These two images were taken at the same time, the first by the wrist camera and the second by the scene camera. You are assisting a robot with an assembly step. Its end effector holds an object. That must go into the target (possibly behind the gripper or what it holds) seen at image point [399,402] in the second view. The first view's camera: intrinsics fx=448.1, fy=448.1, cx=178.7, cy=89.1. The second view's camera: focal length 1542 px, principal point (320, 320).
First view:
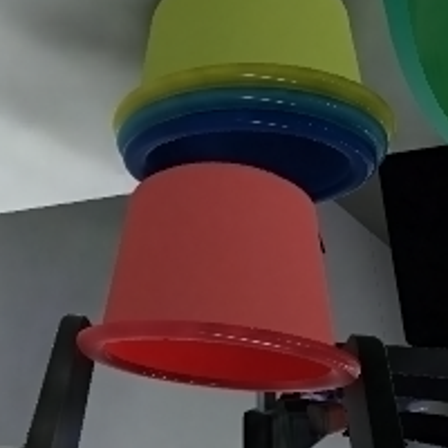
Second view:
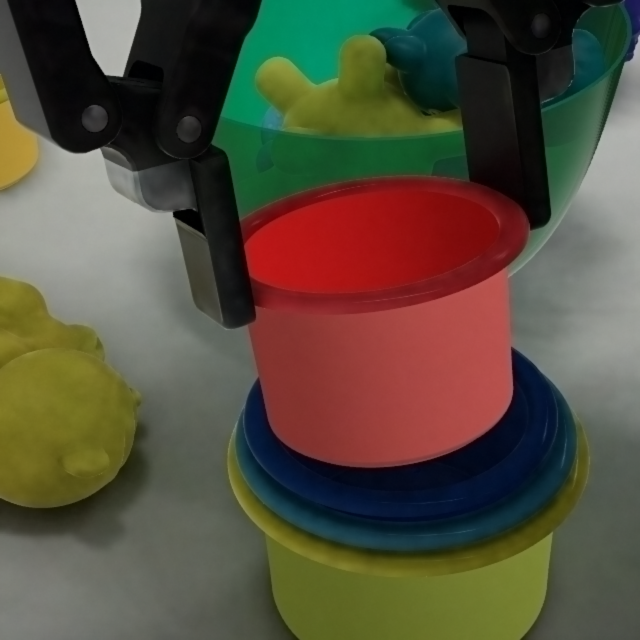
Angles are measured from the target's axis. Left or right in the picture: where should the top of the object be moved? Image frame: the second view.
Right

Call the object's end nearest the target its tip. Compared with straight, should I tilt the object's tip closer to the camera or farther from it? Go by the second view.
Farther from the camera.

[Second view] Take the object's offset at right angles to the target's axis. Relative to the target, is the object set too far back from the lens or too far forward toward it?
Too far forward toward the lens, 10.7 mm.

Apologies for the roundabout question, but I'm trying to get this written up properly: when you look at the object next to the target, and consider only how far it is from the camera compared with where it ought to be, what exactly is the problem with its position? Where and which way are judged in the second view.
It's too close to the camera

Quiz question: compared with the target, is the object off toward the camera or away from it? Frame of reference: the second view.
Toward it

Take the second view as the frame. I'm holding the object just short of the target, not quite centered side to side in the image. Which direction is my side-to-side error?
Leftward.
